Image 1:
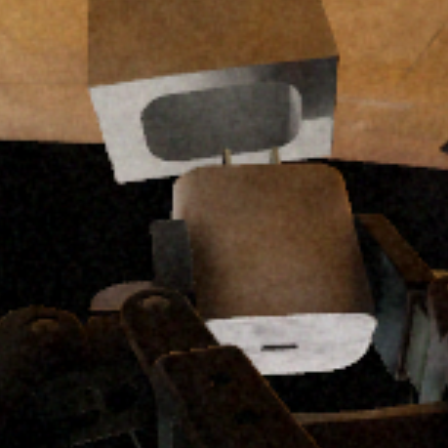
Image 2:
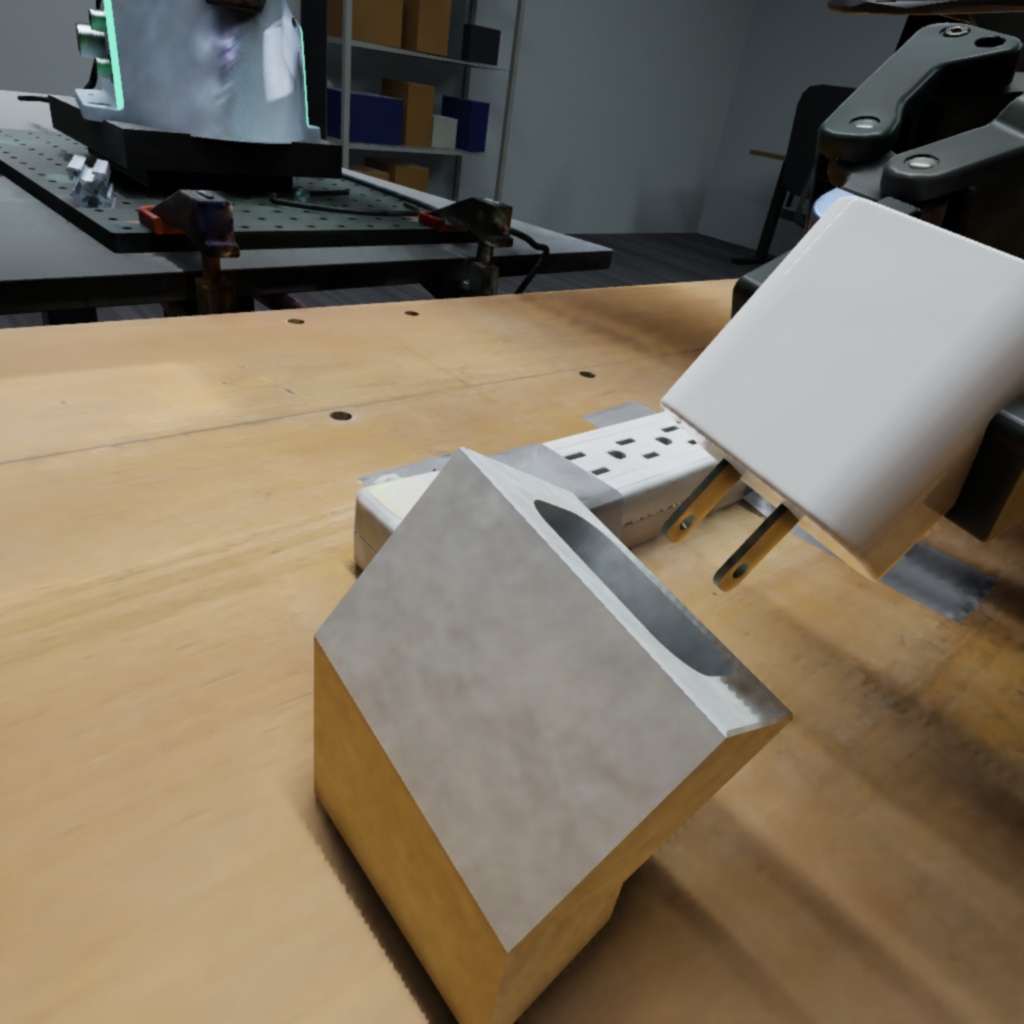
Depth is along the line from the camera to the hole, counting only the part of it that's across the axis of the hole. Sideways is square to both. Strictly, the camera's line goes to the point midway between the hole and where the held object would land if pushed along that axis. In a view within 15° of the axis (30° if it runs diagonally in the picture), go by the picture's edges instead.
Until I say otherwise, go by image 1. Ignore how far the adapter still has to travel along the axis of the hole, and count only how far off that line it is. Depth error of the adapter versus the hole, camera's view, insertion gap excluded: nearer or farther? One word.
farther
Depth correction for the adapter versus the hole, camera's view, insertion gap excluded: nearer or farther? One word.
nearer
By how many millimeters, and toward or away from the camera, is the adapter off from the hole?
2 mm away from the camera.
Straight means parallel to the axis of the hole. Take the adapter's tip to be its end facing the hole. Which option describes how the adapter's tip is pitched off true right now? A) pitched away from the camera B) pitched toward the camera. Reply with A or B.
A
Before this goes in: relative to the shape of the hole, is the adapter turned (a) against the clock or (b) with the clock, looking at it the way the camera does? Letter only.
b
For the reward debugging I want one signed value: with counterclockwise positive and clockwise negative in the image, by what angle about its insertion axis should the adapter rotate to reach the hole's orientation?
8°
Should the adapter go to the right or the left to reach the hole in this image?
The left
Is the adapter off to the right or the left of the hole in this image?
The right
